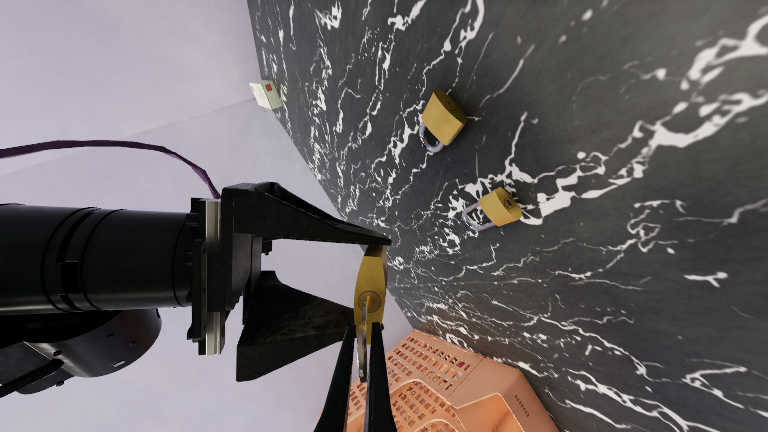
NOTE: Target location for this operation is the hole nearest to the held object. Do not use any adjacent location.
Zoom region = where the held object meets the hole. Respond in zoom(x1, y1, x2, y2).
zoom(320, 270, 420, 370)
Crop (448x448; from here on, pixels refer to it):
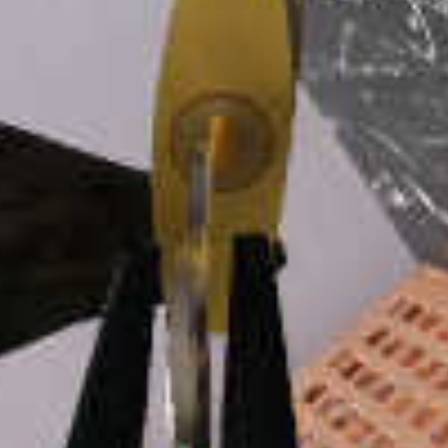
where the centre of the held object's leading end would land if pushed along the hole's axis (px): (206,139)
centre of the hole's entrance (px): (220,143)
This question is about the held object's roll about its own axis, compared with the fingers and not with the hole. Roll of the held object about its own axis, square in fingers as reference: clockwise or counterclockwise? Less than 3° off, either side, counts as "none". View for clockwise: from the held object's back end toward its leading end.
counterclockwise
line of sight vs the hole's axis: 26°
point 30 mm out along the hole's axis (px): (185,301)
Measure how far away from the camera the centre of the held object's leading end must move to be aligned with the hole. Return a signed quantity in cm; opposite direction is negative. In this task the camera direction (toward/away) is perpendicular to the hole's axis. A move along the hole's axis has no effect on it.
0.01
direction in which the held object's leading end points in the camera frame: [-0.04, -0.24, 0.97]
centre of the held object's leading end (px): (203,151)
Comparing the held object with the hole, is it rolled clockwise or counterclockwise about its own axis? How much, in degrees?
counterclockwise, 9°
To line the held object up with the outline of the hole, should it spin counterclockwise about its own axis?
no
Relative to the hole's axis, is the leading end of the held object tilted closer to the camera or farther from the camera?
closer
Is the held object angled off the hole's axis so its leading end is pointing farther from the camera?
no
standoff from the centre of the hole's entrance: 0.30 cm
